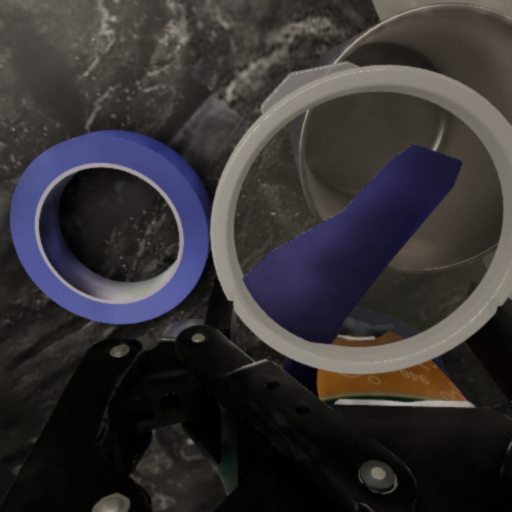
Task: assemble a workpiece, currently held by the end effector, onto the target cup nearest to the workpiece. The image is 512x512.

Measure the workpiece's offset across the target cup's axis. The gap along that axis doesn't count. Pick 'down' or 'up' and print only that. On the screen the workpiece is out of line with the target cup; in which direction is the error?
down
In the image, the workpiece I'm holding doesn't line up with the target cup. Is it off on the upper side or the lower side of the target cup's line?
lower
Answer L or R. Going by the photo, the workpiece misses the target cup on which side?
L
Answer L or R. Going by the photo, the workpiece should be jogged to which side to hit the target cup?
R
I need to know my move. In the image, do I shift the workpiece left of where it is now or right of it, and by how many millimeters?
Right of it, 26 mm
